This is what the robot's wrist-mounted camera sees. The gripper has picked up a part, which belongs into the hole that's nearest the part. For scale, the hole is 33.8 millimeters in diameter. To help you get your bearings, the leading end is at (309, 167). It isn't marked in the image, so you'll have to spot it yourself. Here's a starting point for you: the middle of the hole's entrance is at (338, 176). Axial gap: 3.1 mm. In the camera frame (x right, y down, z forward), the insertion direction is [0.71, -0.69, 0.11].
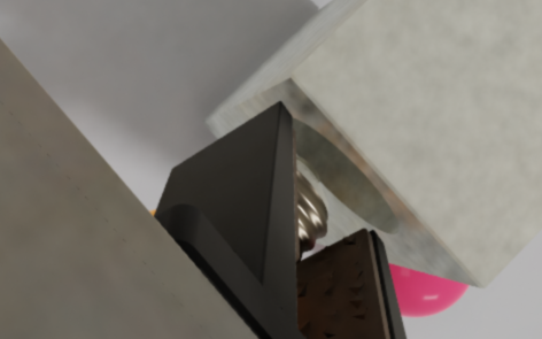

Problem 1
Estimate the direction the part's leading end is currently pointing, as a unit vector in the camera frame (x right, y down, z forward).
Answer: [0.70, -0.68, 0.23]
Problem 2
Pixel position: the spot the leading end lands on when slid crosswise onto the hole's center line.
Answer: (328, 186)
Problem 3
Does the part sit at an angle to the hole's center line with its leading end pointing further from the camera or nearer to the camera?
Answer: further
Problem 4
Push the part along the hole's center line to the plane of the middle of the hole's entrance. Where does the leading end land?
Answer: (319, 157)
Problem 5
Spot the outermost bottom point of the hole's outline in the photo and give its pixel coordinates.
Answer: (395, 234)
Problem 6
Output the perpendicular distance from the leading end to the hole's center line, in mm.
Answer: 6 mm
